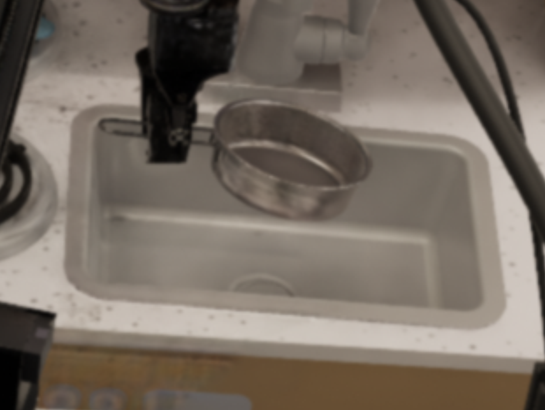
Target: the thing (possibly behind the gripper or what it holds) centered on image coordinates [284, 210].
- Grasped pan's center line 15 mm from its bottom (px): (286, 162)
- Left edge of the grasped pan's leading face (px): (211, 163)
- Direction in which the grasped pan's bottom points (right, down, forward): [-0.29, 0.81, 0.51]
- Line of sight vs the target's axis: 52°
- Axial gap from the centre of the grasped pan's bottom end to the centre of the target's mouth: 25.1 mm
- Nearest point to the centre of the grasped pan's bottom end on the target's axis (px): (289, 178)
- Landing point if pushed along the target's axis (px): (274, 216)

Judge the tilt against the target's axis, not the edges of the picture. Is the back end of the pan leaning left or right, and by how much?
Right, 8°

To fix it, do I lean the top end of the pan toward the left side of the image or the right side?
Left side

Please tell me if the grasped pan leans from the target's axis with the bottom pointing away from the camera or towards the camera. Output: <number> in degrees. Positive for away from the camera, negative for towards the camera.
-9

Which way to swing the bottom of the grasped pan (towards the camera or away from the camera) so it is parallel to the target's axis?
Away

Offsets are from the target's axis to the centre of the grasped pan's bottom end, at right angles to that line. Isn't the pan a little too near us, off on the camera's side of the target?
Yes
